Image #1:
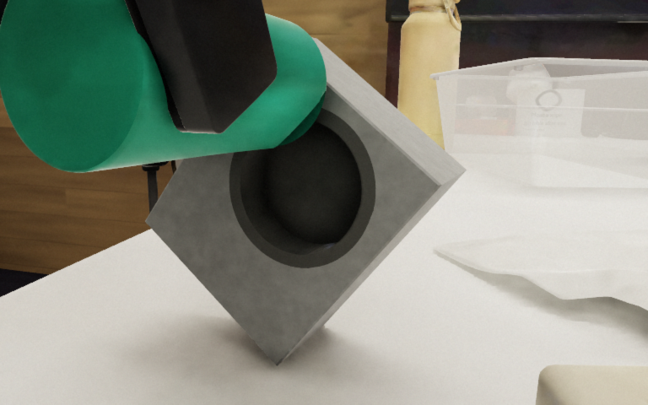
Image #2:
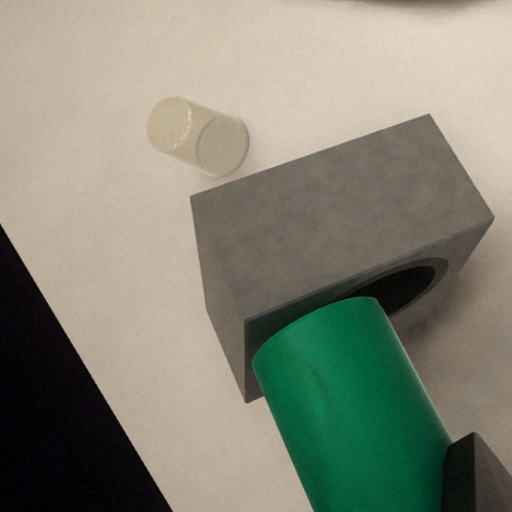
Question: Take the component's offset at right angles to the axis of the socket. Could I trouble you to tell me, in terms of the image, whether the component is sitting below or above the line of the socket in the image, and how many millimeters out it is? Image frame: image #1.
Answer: Above, 27.0 mm

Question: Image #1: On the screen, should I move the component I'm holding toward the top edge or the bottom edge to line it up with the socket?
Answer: bottom

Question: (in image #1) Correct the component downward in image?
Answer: Yes
